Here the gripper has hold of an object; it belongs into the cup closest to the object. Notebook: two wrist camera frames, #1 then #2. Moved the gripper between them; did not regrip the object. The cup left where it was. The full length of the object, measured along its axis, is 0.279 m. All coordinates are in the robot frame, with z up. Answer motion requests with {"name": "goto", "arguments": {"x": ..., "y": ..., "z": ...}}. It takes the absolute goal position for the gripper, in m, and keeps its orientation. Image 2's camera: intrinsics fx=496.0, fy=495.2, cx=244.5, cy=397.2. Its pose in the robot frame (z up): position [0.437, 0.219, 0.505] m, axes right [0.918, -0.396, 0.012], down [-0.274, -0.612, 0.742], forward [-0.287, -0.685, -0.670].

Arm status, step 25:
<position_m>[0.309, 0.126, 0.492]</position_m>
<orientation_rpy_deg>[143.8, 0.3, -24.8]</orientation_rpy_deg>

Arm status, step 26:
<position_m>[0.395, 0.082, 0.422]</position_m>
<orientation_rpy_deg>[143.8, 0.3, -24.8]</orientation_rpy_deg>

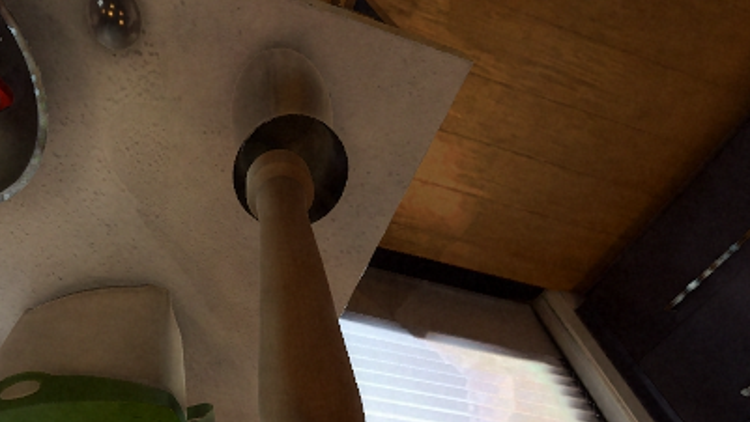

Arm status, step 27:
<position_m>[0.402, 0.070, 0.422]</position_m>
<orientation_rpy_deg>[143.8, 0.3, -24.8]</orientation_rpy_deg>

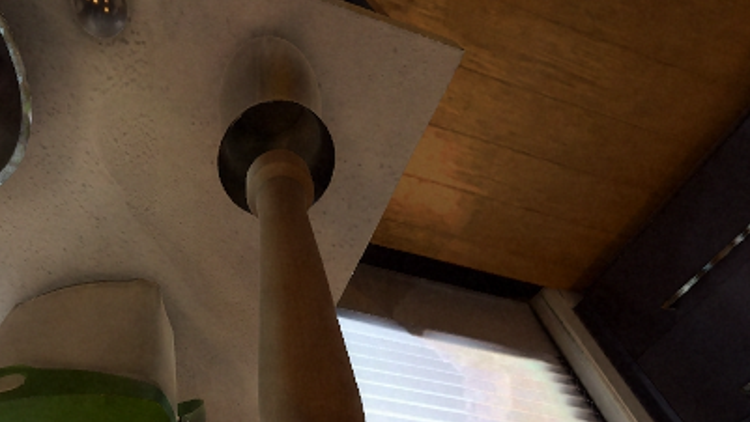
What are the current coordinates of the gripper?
[0.402, 0.070, 0.422]
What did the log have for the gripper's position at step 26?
[0.395, 0.082, 0.422]
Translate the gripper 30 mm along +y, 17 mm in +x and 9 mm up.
{"name": "goto", "arguments": {"x": 0.419, "y": 0.100, "z": 0.431}}
